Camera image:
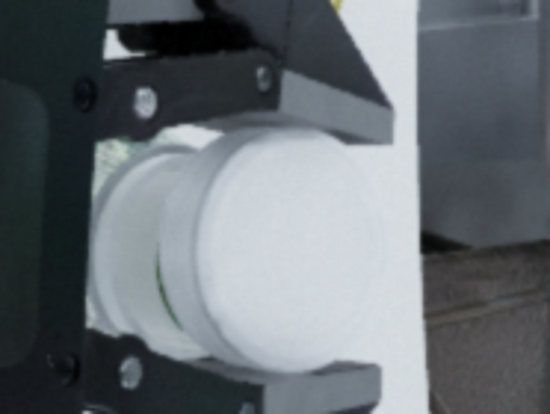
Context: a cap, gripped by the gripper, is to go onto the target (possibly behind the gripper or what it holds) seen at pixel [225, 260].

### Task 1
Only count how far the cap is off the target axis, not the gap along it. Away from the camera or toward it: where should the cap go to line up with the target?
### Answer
Away from it
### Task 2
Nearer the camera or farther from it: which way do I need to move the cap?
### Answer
Farther from it.
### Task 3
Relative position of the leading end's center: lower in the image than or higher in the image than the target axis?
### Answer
higher
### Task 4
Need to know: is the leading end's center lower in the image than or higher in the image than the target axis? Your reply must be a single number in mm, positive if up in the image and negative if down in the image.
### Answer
3
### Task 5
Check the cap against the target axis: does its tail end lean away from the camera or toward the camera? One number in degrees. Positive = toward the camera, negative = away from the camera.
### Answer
8
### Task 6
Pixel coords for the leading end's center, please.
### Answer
[261, 247]
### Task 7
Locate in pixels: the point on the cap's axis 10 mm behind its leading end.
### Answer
[294, 250]
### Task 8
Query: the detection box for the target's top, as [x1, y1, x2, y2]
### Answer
[147, 162, 293, 357]
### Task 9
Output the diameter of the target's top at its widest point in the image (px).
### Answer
195 px
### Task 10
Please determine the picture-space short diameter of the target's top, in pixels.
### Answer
144 px
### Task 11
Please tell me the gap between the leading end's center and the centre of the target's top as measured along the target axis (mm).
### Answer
18 mm
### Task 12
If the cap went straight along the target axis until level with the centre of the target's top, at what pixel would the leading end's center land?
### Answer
[198, 243]
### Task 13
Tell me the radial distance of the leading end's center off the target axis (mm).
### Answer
7 mm
